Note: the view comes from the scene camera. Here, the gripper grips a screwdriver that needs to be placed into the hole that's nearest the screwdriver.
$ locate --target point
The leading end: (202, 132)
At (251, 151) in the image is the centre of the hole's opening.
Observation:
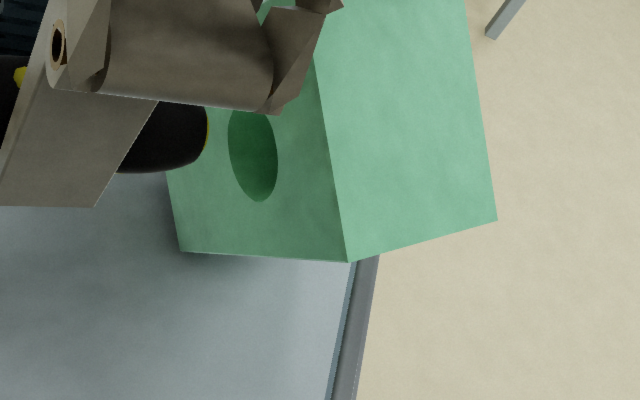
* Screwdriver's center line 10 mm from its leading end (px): (165, 127)
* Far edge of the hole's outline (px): (228, 154)
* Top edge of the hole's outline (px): (243, 99)
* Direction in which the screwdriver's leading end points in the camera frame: [0.77, 0.06, 0.64]
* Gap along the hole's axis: 14.7 mm
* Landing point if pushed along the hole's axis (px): (255, 125)
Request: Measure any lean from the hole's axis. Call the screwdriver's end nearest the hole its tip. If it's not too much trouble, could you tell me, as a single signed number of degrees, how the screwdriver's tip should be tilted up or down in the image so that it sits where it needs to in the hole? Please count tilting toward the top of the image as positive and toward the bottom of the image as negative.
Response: +13°
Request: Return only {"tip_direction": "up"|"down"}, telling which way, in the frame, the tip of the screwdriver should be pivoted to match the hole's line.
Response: {"tip_direction": "up"}
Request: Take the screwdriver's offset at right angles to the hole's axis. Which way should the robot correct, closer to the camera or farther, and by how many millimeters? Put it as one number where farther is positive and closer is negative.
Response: +4.2 mm
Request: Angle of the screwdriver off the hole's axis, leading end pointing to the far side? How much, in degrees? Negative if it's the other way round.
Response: +6
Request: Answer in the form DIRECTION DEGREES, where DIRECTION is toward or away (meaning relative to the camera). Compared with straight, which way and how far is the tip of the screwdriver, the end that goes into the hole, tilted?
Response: away 6
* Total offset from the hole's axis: 7.7 mm
